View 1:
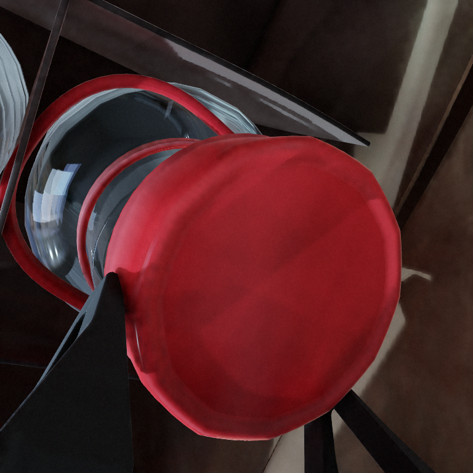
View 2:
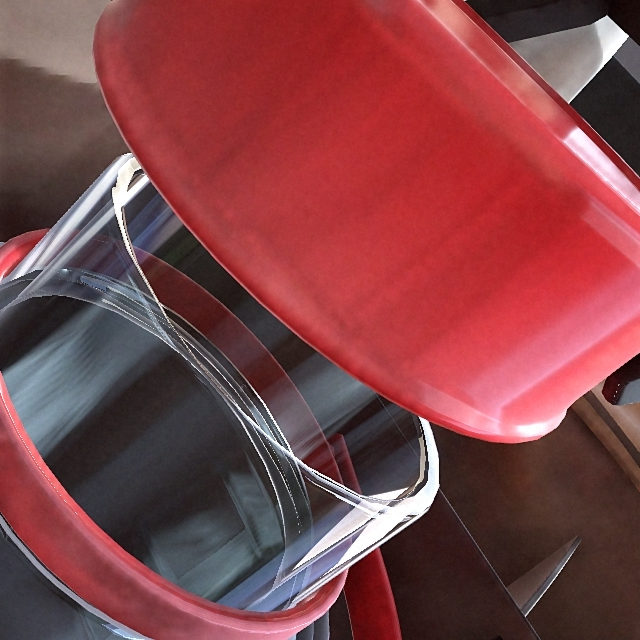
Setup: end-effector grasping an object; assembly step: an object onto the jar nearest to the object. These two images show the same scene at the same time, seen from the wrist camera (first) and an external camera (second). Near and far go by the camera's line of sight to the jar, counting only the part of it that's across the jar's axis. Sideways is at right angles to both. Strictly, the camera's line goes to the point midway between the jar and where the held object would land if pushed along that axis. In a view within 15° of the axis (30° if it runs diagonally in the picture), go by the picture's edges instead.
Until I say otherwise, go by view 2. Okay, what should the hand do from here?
Swing the object's tail end 4.8 degrees toward the bottom of the picture and 9.0 degrees further from the camera, pivoting on its leading end. Shift the object 9 mm toward the bottom of the picture and 10 mm further from the camera. Then slide it straight on.
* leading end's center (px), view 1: [241, 270]
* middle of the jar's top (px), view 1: [201, 266]
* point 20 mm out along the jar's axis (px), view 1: [215, 285]
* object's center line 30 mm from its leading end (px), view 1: [281, 292]
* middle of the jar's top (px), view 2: [295, 316]
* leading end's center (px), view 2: [356, 203]
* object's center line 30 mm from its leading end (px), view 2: [468, 81]
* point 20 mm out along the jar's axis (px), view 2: [362, 257]
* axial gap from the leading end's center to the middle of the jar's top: 28 mm
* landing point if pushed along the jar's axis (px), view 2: [255, 295]
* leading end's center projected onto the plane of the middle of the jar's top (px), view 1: [219, 245]
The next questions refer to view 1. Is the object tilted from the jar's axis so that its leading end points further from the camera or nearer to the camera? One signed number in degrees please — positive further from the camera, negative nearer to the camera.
4.9
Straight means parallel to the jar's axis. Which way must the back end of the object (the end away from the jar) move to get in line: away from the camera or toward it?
Away from the camera
